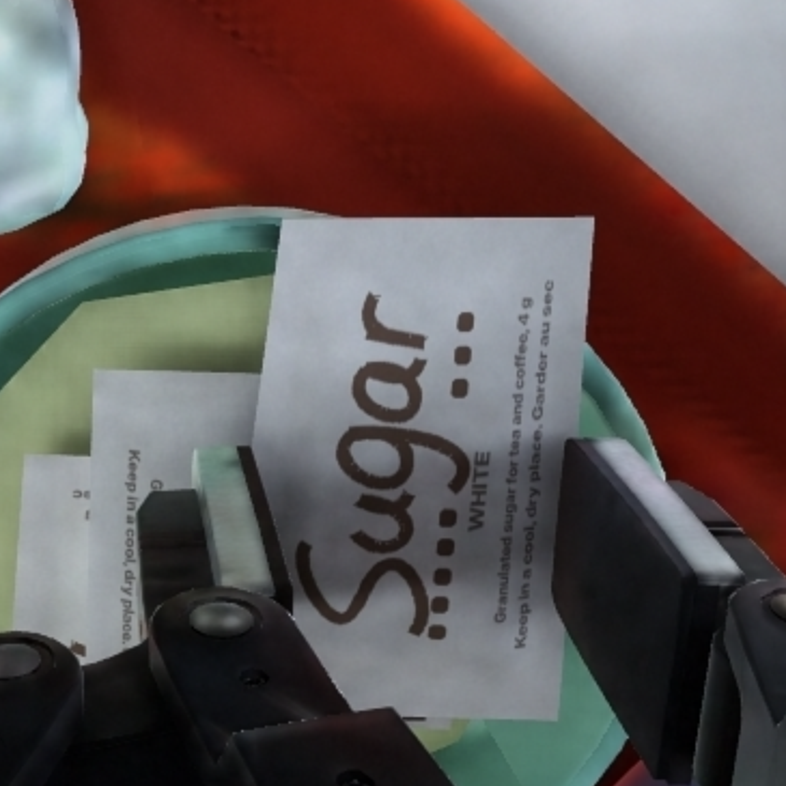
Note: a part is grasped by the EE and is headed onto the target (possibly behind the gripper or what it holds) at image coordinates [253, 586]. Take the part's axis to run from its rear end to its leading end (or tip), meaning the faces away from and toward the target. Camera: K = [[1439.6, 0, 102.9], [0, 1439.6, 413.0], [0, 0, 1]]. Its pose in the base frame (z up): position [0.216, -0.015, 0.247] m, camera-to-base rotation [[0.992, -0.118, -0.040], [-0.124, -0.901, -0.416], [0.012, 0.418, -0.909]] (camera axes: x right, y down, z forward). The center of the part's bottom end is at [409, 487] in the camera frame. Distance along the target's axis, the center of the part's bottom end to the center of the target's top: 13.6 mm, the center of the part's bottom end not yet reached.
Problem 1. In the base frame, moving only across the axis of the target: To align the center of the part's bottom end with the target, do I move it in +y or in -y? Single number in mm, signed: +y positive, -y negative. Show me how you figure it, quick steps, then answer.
Move right ≈ -21.7 mm, along [0.98, 0.20, 0.00]
Move away from the camera ≈ 15.5 mm, along [0.20, -0.98, 0.00]
y: -21.7 × 0.2 + 15.5 × -0.98 = -19.5 mm
So: -19.5

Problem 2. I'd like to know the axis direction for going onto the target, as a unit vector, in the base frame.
[0.00, 0.00, -1.00]

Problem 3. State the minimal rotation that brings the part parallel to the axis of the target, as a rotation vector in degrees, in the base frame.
[1, 0, 0]

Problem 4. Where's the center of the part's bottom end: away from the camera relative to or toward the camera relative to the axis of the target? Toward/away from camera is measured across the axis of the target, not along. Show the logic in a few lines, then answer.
Leading end at [409, 487], target at [253, 586]
Gap along the axis ≈ 13.6 mm
Pushed straight on, it lands at [386, 436]
Its miss has a component of 105.9 px toward the camera
Scale that way ≈ 6.84 px/mm
Offset = 105.9 / 6.84 = 15.5 mm
So: toward

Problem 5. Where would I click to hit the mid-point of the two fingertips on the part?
[395, 523]

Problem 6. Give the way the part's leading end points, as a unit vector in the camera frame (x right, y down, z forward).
[-0.01, -0.41, 0.91]

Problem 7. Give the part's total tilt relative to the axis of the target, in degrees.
1
